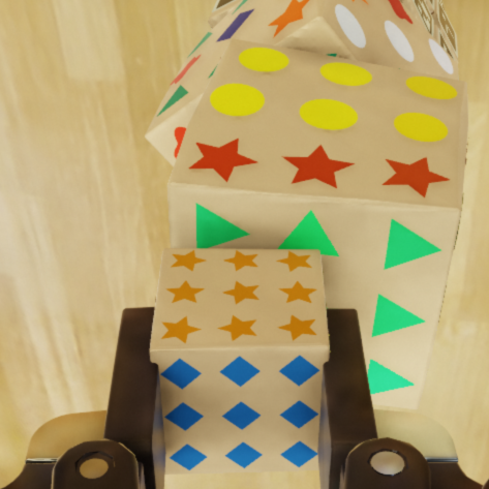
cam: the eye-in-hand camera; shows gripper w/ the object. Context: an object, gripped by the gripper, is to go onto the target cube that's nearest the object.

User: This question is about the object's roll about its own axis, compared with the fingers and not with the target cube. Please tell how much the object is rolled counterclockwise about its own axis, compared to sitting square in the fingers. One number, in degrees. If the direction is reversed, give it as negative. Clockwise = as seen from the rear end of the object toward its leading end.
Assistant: 0
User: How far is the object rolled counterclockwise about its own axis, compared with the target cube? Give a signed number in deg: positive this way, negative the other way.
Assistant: 2
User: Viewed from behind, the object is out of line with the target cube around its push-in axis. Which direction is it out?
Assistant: Counterclockwise
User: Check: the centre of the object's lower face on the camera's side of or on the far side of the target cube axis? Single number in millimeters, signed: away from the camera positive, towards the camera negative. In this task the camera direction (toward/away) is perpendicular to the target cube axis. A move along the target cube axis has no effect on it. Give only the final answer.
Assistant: -2.2
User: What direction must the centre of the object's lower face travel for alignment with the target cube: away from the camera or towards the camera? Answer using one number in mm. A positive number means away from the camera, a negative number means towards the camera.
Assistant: 2.2
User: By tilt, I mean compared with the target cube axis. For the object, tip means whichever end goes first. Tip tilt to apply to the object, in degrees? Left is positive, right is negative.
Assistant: -9°
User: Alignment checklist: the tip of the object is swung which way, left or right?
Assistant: left
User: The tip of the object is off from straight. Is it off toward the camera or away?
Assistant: away
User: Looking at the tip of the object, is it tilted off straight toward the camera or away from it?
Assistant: Away
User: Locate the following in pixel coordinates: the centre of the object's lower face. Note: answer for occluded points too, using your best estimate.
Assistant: (242, 309)
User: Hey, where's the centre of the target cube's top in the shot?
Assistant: (302, 308)
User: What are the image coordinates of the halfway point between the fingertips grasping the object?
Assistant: (242, 349)
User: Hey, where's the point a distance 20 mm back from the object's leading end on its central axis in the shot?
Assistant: (241, 376)
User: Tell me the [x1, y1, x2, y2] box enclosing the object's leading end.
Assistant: [162, 246, 320, 367]
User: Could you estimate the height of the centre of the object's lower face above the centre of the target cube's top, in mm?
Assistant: 6.4
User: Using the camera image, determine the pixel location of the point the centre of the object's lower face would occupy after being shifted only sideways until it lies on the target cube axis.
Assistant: (299, 329)
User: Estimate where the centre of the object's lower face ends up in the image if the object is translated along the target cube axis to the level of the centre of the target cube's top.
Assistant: (247, 288)
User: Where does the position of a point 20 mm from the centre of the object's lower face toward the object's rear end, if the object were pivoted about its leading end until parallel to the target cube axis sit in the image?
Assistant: (223, 383)
